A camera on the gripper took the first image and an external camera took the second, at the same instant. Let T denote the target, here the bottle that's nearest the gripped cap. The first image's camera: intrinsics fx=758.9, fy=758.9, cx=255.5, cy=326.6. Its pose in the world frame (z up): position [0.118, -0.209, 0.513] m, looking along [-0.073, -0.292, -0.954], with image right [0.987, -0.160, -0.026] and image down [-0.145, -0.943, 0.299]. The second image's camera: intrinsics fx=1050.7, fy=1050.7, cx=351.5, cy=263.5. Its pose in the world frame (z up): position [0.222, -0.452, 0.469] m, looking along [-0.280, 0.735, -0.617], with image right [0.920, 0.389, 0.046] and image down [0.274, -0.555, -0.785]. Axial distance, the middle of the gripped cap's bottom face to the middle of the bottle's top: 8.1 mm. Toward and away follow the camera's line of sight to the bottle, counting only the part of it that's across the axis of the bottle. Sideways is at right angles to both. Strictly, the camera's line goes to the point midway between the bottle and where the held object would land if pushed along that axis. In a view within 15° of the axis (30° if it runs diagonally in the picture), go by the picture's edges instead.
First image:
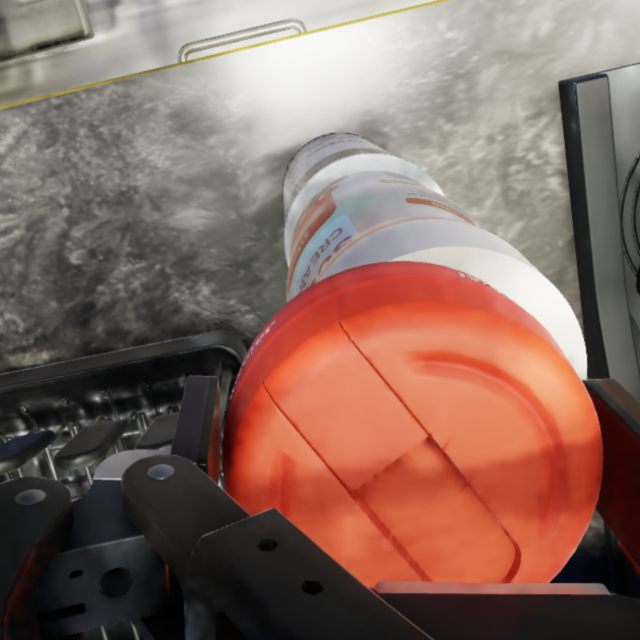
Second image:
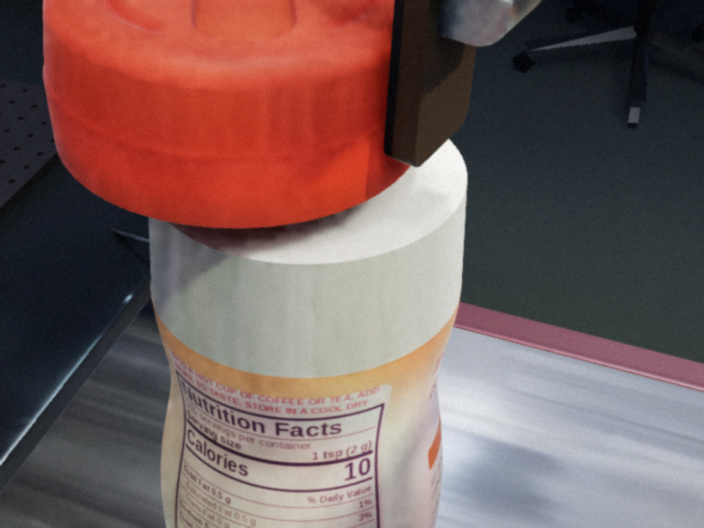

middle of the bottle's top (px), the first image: (443, 389)
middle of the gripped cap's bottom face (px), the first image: (389, 423)
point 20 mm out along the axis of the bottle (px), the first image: (463, 425)
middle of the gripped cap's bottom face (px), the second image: (242, 125)
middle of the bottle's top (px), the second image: (308, 167)
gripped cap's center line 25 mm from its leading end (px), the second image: (241, 14)
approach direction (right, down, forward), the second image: [-0.05, 0.79, 0.62]
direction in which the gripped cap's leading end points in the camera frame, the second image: [-0.06, 0.77, 0.63]
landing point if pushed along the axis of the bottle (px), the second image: (243, 158)
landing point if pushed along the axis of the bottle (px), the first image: (384, 409)

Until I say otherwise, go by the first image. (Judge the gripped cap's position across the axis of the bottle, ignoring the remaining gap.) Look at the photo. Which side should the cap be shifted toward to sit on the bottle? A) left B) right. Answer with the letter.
B

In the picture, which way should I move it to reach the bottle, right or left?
right

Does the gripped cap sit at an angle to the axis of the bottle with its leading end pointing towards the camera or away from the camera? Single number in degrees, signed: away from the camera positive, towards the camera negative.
-1

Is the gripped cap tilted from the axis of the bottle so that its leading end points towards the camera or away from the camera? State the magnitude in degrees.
towards, 1°
